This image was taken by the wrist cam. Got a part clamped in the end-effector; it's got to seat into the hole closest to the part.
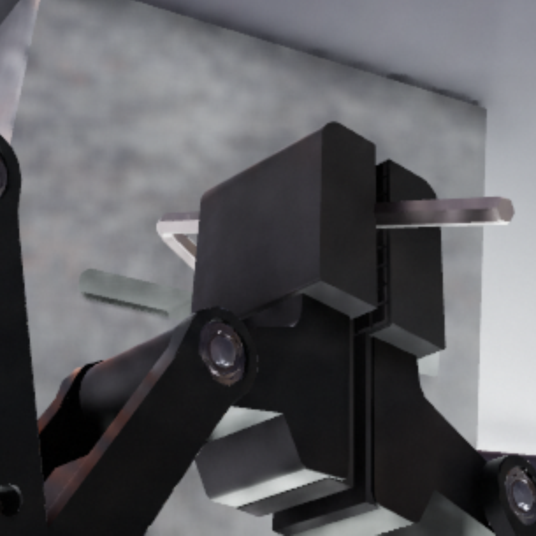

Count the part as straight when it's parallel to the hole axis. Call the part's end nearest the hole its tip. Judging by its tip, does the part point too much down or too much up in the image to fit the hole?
up

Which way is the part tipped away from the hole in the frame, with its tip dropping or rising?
rising

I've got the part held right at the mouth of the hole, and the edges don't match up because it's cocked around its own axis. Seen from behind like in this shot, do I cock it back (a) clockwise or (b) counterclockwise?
b

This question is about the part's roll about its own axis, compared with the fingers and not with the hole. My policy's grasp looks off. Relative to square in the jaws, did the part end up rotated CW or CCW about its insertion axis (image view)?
CW

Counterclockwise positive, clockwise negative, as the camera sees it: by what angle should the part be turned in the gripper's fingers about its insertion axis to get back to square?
16°

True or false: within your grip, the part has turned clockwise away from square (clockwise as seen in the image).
True

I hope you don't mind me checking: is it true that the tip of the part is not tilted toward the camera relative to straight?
No

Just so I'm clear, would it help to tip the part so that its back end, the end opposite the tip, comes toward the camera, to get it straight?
Yes

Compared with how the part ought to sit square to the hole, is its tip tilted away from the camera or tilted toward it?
Toward it

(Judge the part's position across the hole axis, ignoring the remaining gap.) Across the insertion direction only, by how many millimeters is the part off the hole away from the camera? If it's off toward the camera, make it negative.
-2.9 mm

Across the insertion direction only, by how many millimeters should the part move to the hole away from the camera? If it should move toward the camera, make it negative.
+2.9 mm
